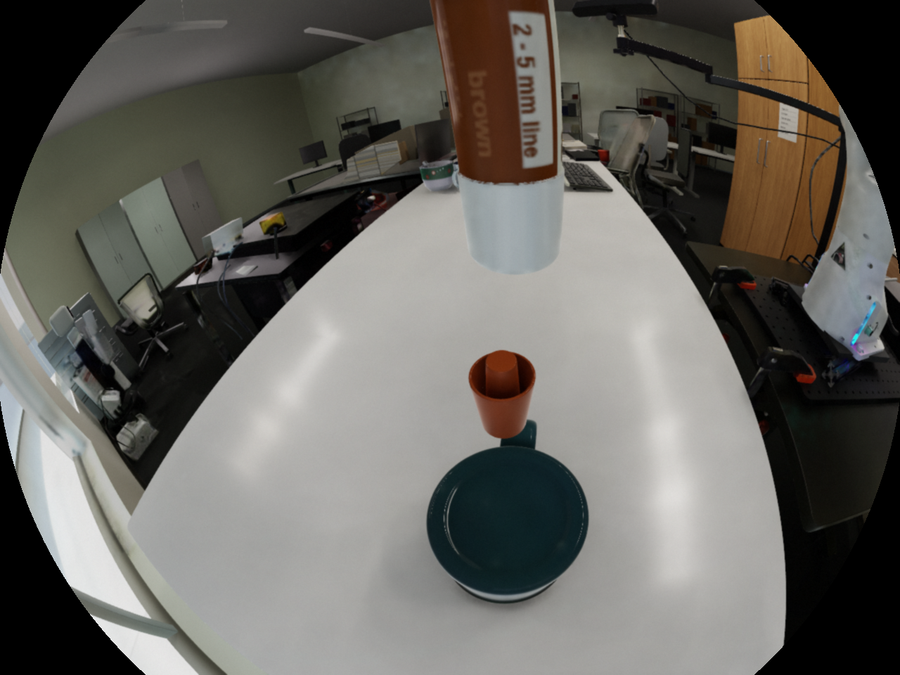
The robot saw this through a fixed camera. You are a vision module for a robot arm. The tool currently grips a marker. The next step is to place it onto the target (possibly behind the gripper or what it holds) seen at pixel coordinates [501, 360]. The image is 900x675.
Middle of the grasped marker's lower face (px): [514, 248]
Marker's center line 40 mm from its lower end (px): [497, 27]
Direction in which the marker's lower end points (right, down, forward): [0.14, 0.66, 0.74]
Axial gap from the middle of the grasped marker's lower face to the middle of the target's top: 33.3 mm
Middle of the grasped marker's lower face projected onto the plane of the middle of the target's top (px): [517, 368]
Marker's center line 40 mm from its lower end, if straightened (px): [490, 33]
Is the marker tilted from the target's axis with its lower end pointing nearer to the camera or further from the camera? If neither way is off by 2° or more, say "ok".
Further
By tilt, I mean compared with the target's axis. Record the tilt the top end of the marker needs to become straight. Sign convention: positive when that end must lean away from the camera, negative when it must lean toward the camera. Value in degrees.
8°
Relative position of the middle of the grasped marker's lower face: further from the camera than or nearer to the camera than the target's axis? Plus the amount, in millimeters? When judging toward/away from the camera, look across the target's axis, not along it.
Nearer, 3.2 mm
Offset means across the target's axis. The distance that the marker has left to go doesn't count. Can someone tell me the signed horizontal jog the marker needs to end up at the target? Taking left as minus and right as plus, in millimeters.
-4.2 mm
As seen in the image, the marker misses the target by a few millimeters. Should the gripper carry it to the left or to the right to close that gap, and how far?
To the left, 4.2 mm
